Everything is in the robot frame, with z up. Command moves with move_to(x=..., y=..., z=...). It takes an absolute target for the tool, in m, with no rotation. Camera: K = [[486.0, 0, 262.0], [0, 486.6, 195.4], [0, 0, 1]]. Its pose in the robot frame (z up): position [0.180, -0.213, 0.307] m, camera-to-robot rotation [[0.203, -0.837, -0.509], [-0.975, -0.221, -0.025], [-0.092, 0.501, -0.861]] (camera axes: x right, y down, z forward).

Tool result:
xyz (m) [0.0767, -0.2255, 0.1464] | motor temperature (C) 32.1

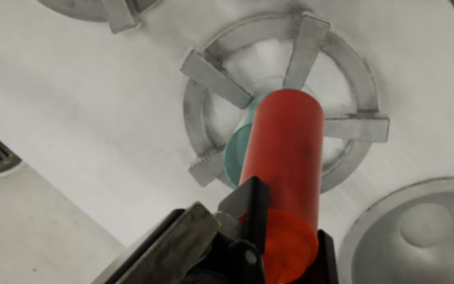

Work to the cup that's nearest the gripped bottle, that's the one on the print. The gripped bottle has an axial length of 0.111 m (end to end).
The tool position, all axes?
[0.0767, -0.2255, 0.1464]

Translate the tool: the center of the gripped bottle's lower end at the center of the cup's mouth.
move_to(x=0.0448, y=-0.2199, z=0.1369)

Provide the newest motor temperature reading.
32.1 C
